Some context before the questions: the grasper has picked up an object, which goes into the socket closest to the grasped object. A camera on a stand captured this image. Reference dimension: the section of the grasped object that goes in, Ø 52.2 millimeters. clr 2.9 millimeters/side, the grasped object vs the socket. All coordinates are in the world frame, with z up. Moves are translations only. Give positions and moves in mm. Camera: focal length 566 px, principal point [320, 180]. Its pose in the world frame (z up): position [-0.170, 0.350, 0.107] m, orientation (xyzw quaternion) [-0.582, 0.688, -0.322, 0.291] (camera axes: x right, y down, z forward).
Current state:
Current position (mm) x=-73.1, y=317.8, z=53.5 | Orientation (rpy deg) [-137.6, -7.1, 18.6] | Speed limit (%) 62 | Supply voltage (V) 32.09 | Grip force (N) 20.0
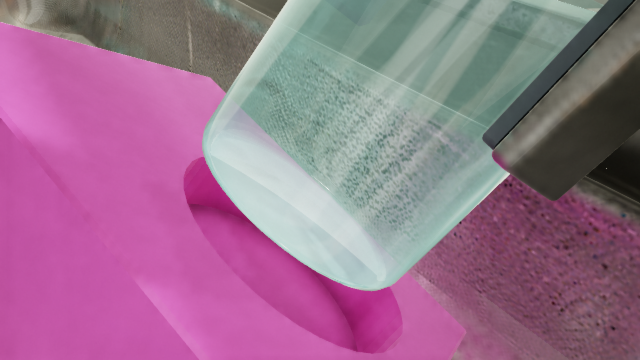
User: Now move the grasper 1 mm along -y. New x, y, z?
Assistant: x=-73.1, y=316.8, z=53.5
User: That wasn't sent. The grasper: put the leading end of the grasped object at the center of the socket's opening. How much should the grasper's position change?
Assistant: x=-3.2, y=0.4, z=-8.0
